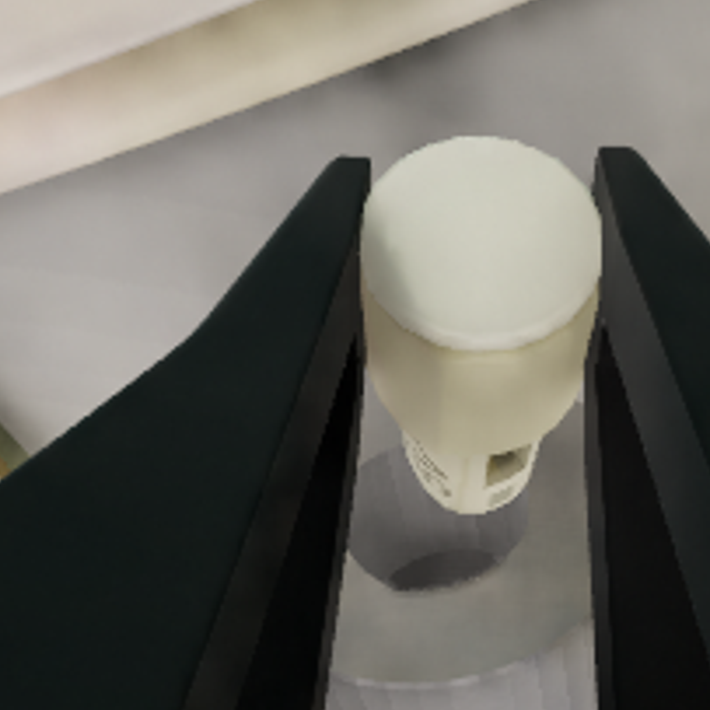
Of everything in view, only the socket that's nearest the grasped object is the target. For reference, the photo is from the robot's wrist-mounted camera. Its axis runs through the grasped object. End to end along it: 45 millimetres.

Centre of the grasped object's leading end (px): [465, 452]
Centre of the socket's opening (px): [428, 511]
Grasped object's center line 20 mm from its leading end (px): [471, 370]
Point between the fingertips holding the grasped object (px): [479, 210]
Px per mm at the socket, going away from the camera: 6.7
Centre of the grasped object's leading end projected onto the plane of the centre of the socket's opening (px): [481, 535]
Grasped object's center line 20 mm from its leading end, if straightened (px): [440, 316]

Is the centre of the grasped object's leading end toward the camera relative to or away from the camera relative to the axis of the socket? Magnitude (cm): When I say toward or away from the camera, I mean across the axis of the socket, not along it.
0.5 cm toward

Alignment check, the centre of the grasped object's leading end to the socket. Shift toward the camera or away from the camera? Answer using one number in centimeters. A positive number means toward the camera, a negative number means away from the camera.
-0.5

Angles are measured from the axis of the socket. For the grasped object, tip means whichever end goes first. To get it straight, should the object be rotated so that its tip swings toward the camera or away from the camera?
Toward the camera

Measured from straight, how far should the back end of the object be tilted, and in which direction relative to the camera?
19°, away from the camera

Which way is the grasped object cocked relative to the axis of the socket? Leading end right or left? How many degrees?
5° left

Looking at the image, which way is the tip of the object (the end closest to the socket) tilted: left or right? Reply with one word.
left
